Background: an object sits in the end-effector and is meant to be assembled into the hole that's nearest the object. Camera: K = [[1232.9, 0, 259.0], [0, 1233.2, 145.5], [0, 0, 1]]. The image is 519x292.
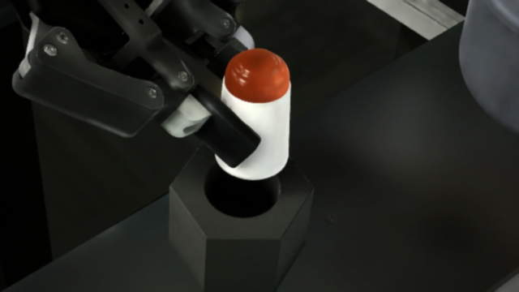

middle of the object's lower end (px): [251, 157]
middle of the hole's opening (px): [242, 186]
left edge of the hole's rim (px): [203, 183]
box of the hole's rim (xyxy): [203, 156, 280, 217]
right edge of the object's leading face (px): [286, 160]
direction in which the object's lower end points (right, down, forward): [-0.06, 0.73, 0.68]
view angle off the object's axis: 47 degrees

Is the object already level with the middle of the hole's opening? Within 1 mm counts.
no
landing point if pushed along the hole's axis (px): [249, 171]

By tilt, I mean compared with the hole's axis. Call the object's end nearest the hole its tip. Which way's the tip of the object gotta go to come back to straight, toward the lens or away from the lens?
Away

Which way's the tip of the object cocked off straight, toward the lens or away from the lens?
Toward

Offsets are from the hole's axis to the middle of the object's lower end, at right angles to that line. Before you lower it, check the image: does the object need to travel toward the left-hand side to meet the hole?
Yes

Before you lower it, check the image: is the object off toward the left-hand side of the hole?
No

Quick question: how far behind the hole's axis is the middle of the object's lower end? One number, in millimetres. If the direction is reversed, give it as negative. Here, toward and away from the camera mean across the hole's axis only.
9

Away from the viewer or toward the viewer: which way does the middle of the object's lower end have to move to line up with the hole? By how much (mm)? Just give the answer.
9 mm toward
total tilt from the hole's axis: 8 degrees
